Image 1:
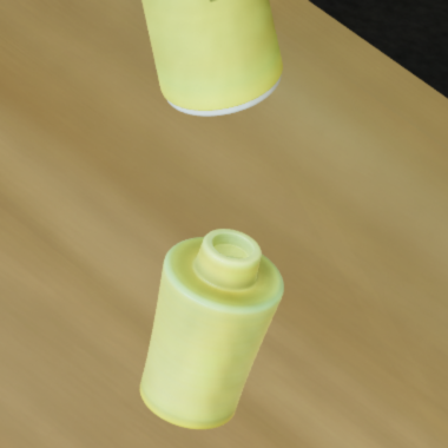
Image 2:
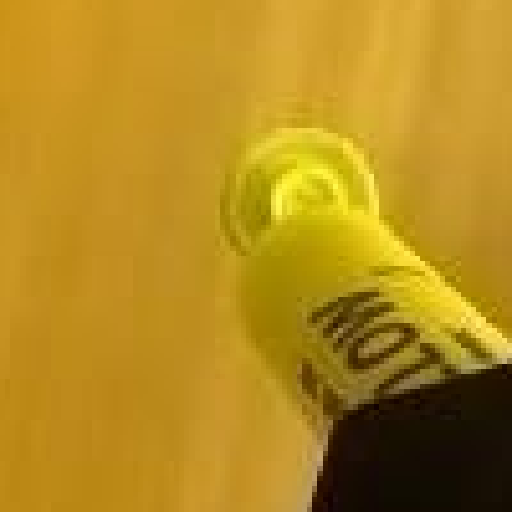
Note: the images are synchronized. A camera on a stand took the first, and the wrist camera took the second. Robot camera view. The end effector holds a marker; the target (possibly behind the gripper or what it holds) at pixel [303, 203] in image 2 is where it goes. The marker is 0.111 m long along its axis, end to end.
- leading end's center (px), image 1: (223, 84)
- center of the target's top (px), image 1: (230, 255)
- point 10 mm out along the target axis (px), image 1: (246, 201)
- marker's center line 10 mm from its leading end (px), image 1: (211, 27)
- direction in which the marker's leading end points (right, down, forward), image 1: [0.20, 0.80, 0.57]
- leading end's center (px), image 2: (314, 286)
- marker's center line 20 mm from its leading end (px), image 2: (386, 363)
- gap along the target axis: 2.49 cm
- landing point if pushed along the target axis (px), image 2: (288, 286)
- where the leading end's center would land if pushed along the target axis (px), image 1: (184, 219)
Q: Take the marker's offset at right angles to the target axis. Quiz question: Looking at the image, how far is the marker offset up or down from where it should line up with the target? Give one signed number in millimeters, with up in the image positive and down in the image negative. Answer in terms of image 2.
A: -9.7 mm
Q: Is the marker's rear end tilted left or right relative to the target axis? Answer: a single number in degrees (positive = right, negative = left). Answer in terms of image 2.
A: 13
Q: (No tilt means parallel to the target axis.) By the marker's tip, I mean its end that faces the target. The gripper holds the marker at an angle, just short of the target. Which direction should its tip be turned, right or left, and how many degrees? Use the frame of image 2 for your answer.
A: Right, 13 degrees
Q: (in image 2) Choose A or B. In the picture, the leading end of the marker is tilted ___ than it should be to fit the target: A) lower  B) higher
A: B
